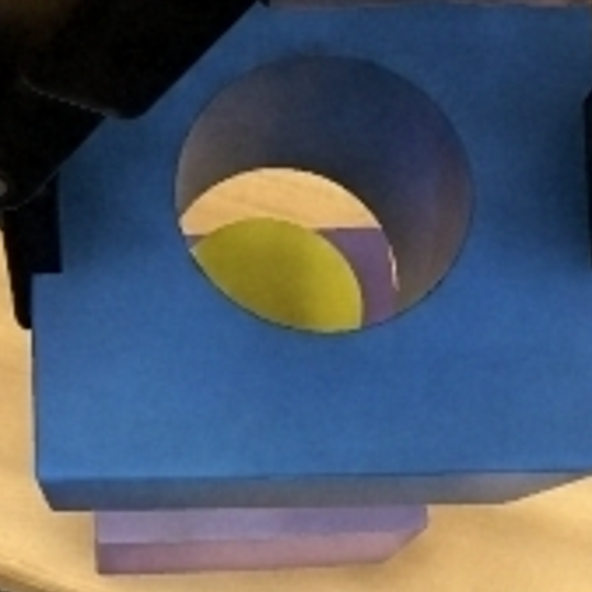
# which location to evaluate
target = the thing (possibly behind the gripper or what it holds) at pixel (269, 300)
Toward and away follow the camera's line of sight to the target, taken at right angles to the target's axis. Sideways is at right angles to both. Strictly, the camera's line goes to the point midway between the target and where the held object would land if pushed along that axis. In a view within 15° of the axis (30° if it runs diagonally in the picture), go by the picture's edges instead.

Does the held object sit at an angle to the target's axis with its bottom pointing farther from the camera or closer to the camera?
farther
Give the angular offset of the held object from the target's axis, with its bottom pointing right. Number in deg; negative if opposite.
-3
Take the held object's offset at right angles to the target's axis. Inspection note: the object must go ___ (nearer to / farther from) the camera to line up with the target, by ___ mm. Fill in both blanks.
Farther from, 16 mm
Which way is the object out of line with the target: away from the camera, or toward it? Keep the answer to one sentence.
It is out of line toward the camera.
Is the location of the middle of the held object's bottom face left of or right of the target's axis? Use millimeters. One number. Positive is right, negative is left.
0
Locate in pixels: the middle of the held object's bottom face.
[275, 277]
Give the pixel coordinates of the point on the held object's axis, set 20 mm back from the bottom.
[297, 236]
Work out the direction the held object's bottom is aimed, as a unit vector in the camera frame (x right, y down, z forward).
[0.03, 0.16, 0.99]
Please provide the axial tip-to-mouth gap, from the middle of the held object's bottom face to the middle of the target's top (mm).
39
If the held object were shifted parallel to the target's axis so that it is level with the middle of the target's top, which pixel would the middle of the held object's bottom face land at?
[245, 366]
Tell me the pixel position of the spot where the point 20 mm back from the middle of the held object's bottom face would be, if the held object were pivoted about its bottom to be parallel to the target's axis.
[297, 216]
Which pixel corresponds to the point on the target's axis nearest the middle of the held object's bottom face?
[304, 199]
